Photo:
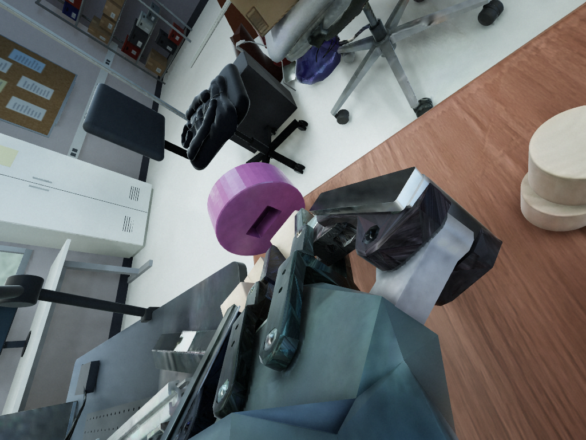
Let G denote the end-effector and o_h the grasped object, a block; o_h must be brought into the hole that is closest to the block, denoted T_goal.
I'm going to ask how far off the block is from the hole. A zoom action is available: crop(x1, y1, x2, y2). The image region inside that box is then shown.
crop(200, 120, 350, 270)
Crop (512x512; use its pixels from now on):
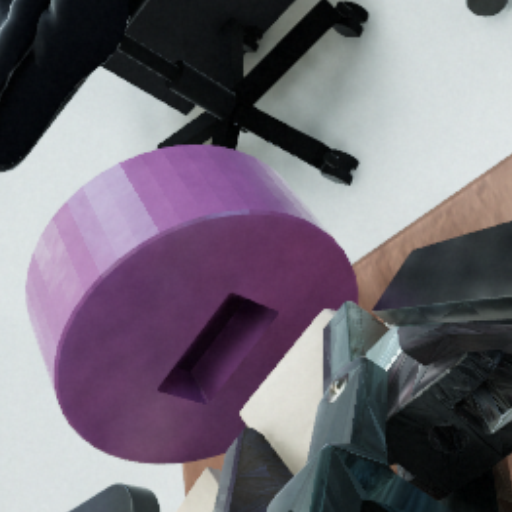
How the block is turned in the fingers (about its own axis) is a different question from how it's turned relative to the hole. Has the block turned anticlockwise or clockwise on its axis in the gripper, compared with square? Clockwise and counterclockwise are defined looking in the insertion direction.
Clockwise
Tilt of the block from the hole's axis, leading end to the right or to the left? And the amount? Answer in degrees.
Left, 7°
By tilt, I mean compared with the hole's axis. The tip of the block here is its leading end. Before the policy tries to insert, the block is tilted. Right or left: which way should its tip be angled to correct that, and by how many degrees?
Right, 7 degrees
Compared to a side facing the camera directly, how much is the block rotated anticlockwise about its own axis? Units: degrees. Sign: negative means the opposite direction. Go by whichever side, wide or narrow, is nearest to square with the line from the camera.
+21
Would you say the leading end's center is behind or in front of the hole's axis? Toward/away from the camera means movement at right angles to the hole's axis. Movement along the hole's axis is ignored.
In front
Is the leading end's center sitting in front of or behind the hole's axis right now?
In front
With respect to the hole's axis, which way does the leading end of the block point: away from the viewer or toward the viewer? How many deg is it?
Toward, 13°
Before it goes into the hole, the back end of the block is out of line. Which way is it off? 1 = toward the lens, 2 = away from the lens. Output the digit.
2
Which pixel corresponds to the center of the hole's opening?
(218, 351)
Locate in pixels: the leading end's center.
(298, 363)
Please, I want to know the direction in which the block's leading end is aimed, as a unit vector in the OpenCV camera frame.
[-0.60, -0.66, 0.45]
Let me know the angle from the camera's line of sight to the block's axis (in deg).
63°
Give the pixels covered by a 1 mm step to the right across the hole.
4.1
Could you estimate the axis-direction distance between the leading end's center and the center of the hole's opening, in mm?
27.7 mm
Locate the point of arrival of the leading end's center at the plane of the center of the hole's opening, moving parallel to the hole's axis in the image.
(248, 287)
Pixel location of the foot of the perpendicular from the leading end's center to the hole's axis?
(263, 430)
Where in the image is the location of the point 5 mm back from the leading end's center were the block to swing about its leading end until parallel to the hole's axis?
(308, 379)
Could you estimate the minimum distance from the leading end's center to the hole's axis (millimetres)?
18.9 mm
